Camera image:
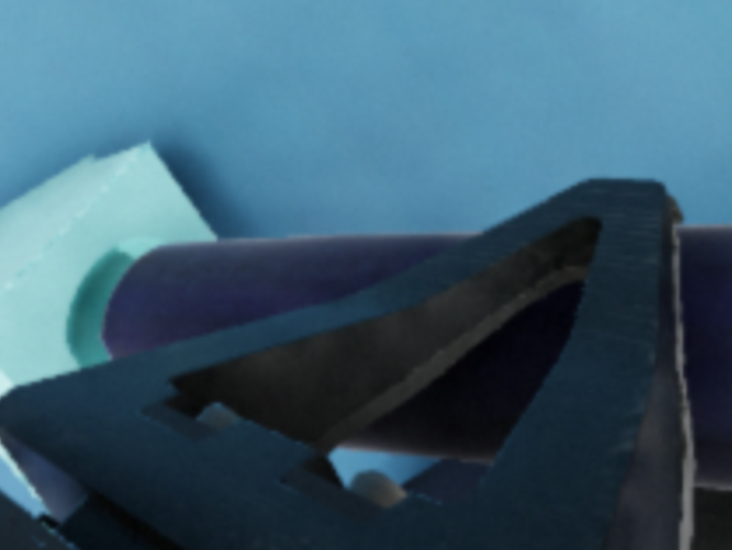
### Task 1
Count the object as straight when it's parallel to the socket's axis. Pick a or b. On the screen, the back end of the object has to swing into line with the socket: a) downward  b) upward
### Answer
b

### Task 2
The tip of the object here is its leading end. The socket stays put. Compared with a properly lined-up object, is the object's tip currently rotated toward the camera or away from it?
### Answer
The tip is rotated 5° toward the camera.

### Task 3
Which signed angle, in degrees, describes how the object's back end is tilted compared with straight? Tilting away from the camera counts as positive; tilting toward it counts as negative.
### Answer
+5°
